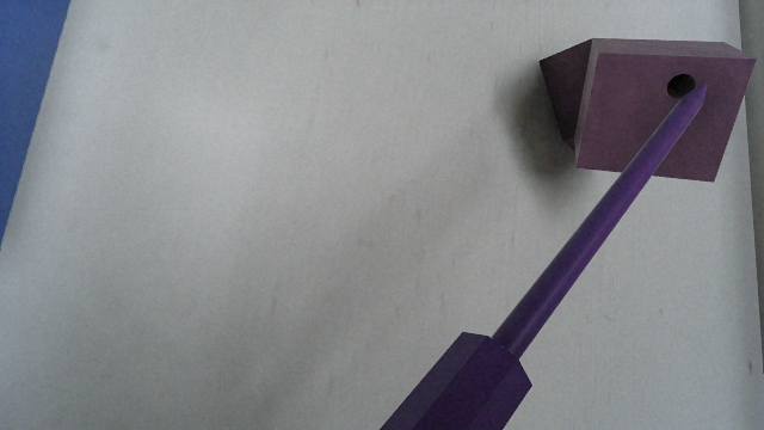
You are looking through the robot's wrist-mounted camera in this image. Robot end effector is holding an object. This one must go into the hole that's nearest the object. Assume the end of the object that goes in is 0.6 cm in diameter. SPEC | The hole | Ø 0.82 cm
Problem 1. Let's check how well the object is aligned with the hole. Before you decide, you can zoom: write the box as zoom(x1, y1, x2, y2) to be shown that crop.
zoom(614, 30, 764, 180)
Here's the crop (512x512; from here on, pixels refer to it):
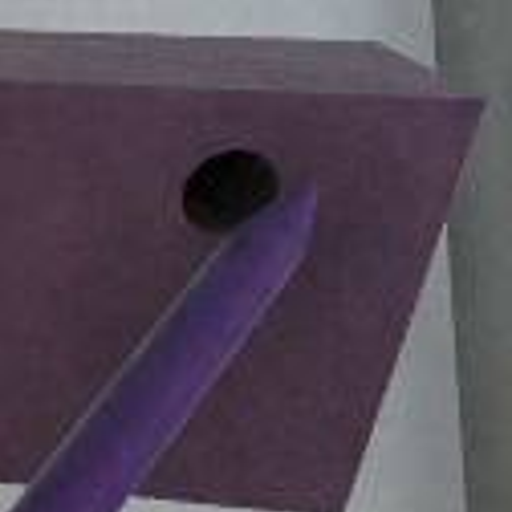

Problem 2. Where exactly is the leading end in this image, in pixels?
[308, 189]

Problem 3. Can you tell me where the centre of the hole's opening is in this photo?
[229, 192]

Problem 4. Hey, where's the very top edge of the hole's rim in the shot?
[242, 149]

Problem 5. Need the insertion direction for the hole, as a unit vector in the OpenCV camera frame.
[0.32, -0.45, 0.84]

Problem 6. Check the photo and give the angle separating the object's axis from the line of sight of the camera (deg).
25

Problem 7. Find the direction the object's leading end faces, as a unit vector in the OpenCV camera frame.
[0.66, -0.54, 0.52]

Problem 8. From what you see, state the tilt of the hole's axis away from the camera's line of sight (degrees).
17

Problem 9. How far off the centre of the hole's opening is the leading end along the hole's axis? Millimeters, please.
12.4 mm

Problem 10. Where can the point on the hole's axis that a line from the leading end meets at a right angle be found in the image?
[257, 222]

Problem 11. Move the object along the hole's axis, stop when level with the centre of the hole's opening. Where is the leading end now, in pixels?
[276, 161]

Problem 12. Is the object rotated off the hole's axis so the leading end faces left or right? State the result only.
right

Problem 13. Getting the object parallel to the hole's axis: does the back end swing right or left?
right

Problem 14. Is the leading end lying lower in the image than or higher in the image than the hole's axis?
higher

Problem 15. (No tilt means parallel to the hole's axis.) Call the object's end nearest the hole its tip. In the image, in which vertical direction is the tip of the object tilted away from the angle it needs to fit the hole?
Up

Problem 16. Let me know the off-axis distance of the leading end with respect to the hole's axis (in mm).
4.5
